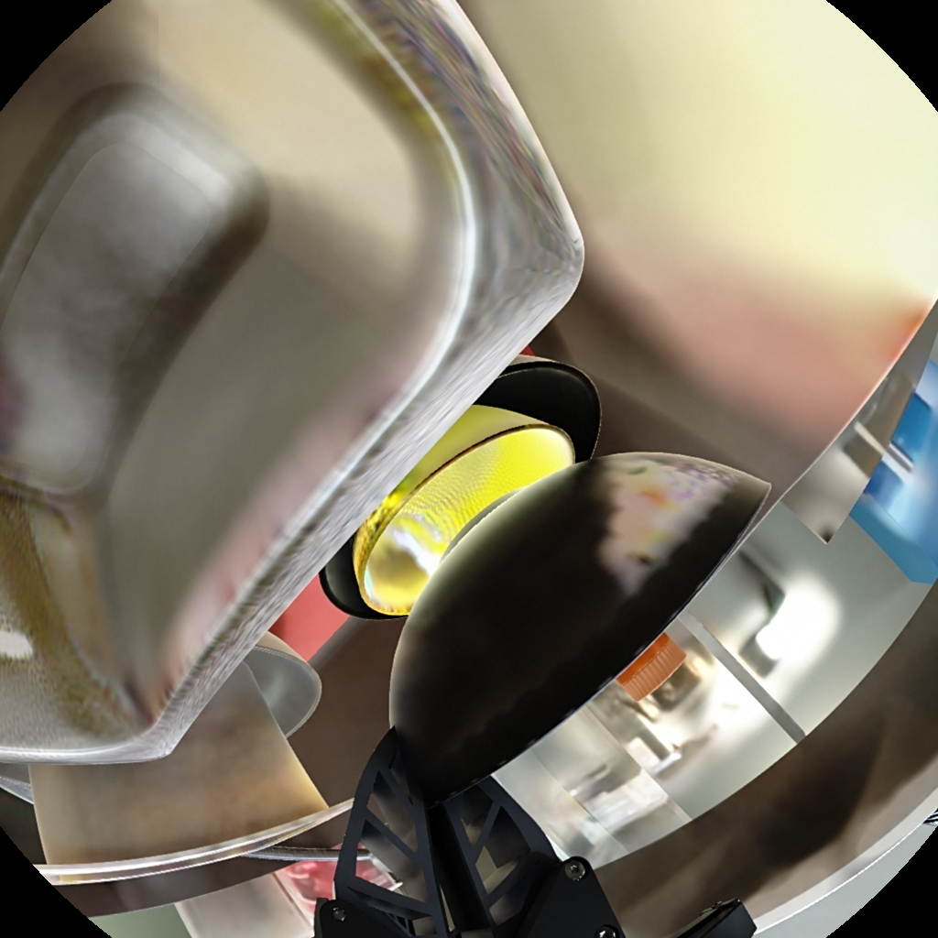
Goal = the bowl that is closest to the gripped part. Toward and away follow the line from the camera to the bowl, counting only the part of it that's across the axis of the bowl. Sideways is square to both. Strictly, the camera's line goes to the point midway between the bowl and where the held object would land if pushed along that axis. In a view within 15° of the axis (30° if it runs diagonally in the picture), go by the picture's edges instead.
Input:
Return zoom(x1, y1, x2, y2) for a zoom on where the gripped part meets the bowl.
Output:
zoom(230, 350, 700, 820)
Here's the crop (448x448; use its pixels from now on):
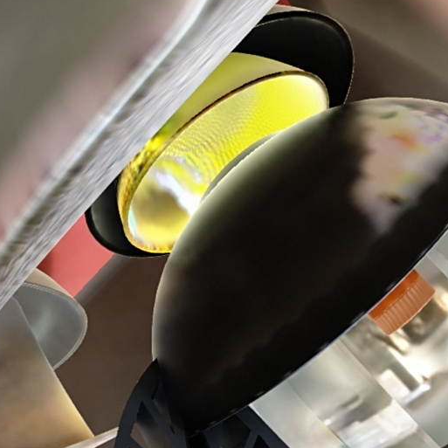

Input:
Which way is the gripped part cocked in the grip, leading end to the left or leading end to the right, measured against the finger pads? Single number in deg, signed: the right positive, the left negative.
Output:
-27

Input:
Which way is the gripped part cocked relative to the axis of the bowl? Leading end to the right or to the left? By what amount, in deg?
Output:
left, 1°

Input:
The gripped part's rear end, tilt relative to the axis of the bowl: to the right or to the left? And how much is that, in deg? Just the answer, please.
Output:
right, 1°

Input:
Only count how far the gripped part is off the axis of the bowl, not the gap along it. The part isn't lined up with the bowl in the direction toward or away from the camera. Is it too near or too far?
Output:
Too far

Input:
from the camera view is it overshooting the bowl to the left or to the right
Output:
to the right

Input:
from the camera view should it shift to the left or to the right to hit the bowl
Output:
to the left

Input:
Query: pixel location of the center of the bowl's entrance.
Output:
(235, 174)

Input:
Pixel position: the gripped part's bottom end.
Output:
(253, 183)

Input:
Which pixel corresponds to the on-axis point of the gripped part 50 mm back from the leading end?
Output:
(328, 264)

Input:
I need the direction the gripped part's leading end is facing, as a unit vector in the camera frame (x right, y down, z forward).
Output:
[-0.60, -0.60, 0.54]

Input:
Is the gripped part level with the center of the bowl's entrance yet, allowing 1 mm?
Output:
no

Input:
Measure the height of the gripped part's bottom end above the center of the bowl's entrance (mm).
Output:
7 mm
